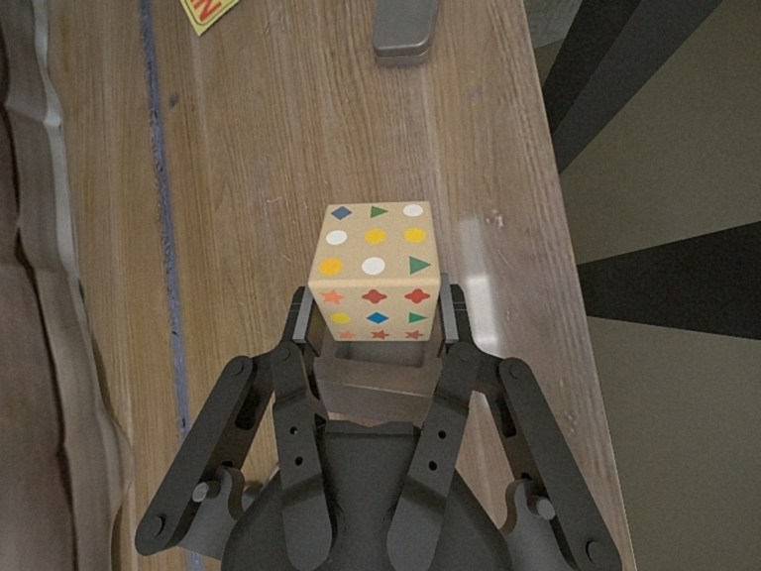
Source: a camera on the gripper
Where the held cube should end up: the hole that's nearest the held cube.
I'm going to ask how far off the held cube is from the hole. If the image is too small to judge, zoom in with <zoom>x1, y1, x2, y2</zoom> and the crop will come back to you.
<zoom>230, 180, 510, 460</zoom>
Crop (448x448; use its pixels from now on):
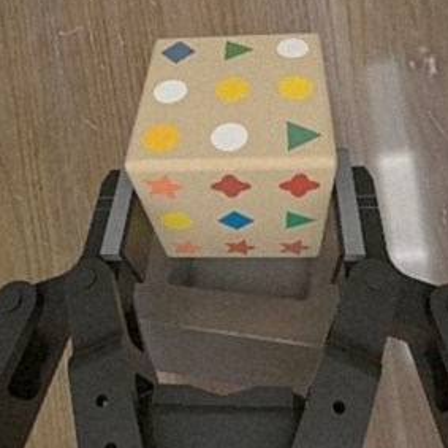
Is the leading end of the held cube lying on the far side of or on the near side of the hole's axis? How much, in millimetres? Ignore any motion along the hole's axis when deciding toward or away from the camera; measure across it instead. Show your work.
Leading end at (243, 194), hole at (248, 241)
Gap along the axis ≈ 28.7 mm
Pushed straight in, it lands at (249, 246)
Its miss has a component of 4.4 px to the near side
Scale that way ≈ 1.51 px/mm
Offset = 4.4 / 1.51 = 2.9 mm
Final answer: 2.9 mm to the near side
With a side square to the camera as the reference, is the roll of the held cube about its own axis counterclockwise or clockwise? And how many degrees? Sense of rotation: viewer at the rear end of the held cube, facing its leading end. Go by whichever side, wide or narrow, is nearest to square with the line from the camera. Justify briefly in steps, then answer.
Across its leading end, its midline runs from (176, 195) to (312, 194)
Square to the camera, that would run from (175, 202) to (311, 187)
So it's rolled about 7° clockwise
Final answer: 7 degrees clockwise
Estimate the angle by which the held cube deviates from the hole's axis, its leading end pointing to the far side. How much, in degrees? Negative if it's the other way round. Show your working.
If it were straight, the held cube would be seen about 54° from end-on
It's seen about 34° from end-on
Its rear end leans 54 - 34 = 20° to the near side, so its leading end points to the far side
Final answer: 20
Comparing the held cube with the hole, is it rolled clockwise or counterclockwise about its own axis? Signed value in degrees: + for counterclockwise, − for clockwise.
10
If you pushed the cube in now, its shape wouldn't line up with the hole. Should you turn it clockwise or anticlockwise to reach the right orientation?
Turn it clockwise.
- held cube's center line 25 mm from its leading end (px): (239, 157)
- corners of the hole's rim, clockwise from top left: (206, 199), (318, 206), (308, 301), (165, 284)
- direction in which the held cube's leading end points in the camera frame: [0.07, 0.60, 0.80]
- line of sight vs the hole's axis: 48 degrees
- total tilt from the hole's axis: 21 degrees
